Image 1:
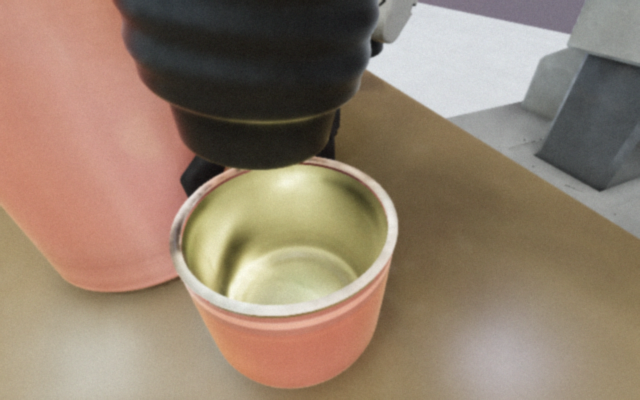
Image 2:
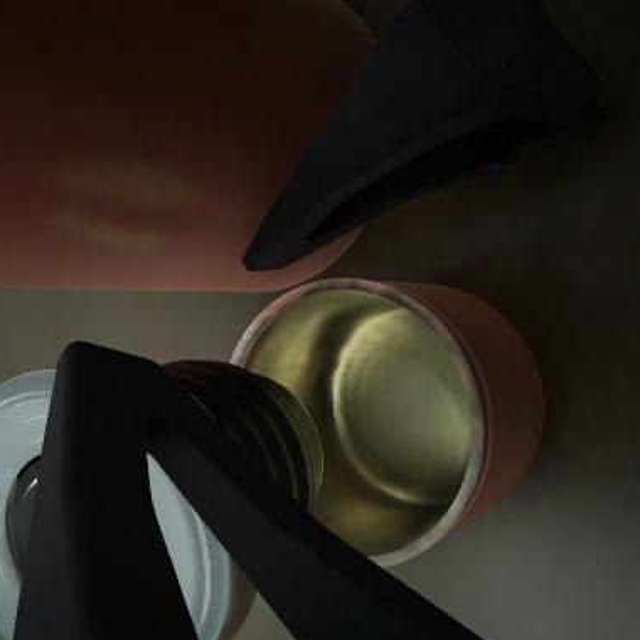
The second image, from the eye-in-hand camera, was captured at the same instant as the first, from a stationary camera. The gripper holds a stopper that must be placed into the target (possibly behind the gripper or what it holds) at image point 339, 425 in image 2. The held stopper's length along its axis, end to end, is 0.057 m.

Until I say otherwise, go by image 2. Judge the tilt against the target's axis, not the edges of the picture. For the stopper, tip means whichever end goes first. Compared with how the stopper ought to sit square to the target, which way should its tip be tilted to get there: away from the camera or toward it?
Toward it

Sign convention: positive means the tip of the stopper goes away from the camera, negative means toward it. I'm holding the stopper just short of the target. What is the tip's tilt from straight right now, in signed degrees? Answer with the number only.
4

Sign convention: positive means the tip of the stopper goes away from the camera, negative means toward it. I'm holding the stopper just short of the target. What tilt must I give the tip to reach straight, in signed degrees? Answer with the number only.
-4

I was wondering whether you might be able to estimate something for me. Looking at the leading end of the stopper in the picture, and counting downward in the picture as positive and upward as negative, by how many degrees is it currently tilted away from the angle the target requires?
-7°

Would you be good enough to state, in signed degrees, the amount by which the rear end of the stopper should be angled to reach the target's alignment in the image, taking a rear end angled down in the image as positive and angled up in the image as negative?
-7°

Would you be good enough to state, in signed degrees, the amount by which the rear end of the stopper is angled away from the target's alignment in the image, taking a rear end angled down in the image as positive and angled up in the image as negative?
+7°

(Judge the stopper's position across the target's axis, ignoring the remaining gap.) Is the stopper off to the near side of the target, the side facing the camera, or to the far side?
far

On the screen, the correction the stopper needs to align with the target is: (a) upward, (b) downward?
(a) upward
